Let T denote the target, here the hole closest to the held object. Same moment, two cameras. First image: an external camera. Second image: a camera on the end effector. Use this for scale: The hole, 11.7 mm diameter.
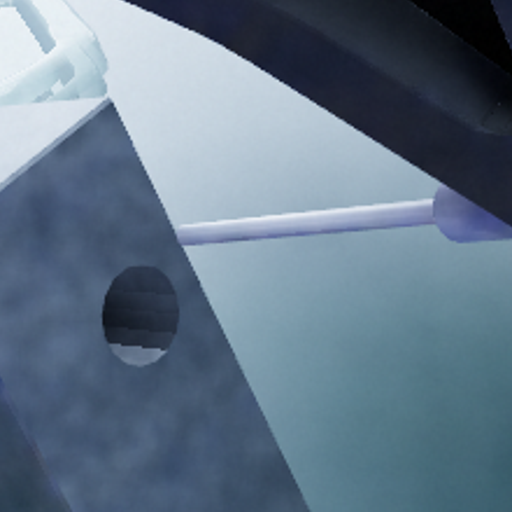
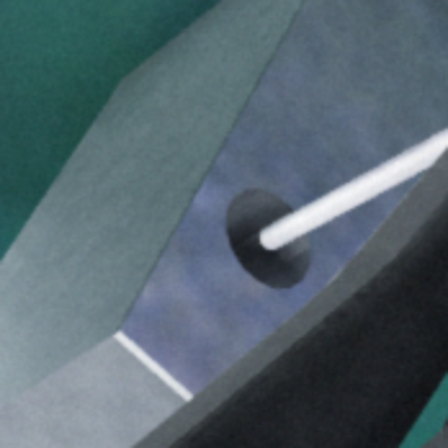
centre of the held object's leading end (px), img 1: (182, 235)
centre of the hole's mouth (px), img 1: (141, 315)
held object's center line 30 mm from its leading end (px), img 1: (397, 216)
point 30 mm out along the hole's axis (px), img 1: (350, 333)
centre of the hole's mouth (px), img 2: (268, 237)
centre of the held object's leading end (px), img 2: (267, 240)
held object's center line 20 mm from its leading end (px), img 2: (392, 171)
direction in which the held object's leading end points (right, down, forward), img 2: [-0.59, 0.43, 0.69]
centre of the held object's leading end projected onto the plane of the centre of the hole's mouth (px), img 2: (216, 272)
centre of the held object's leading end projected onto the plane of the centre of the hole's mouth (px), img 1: (129, 234)

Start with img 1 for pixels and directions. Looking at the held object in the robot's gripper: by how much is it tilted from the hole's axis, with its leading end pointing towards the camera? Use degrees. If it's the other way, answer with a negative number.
-3

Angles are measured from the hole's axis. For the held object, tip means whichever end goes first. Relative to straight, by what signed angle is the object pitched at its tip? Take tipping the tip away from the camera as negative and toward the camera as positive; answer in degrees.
-3°

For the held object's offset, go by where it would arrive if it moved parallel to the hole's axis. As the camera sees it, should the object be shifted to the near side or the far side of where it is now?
the far side

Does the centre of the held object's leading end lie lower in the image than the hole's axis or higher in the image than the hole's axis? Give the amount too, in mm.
higher, 9.2 mm

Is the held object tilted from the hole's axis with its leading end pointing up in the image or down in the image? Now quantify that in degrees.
down, 4°

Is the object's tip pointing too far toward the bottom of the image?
Yes
